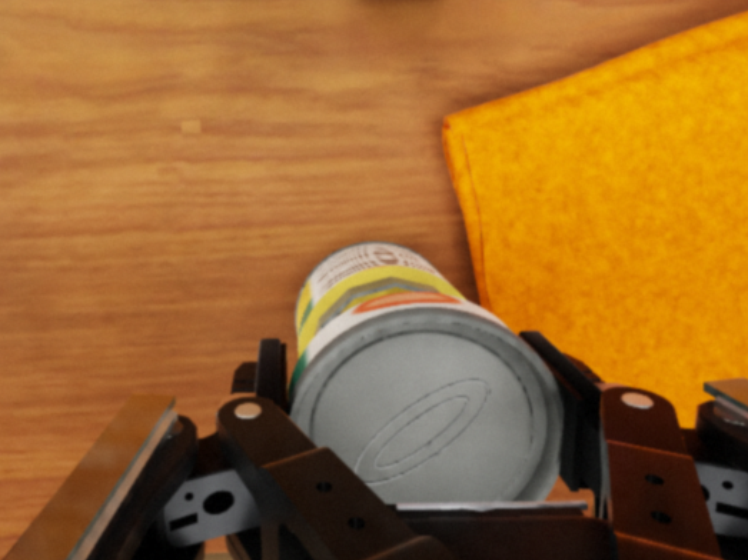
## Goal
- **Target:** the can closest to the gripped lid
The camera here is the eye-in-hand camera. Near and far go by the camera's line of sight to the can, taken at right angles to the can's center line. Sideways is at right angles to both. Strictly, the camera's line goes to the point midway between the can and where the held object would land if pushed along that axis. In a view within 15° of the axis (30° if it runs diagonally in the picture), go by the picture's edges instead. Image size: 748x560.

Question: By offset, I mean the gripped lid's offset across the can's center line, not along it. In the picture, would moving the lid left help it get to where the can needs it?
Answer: No

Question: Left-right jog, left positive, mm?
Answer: -1.0 mm

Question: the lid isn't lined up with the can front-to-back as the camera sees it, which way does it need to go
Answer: back, away from the camera

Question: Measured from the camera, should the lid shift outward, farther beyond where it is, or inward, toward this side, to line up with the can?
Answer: Outward

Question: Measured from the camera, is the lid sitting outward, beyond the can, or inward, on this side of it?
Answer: Inward

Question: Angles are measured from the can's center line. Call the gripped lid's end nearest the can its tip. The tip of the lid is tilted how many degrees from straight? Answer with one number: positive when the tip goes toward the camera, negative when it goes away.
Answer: +4°

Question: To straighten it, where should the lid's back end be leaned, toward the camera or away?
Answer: It should be leaned toward the camera.
